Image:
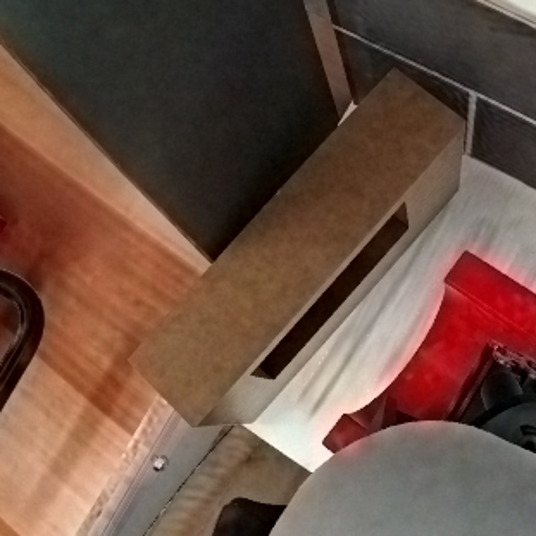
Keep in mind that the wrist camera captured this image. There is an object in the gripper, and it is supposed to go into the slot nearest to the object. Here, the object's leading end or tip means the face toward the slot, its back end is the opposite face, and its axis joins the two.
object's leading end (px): (405, 356)
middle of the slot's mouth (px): (335, 296)
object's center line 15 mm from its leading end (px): (450, 388)
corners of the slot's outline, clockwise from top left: (405, 200), (409, 227), (274, 380), (249, 375)
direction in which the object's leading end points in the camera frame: [-0.76, -0.49, 0.42]
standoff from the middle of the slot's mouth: 26.3 mm
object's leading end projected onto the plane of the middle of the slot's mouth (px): (332, 293)

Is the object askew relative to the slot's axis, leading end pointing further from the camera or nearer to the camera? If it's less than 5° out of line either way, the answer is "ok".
further

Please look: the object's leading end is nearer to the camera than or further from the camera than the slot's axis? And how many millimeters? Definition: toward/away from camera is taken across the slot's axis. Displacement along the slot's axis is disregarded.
Hard to tell from this view: somewhere between 14.0 mm nearer and 3.0 mm nearer. A closer look or another angle would help.

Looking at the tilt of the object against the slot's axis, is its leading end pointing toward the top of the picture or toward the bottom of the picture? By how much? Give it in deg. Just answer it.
down, 5°
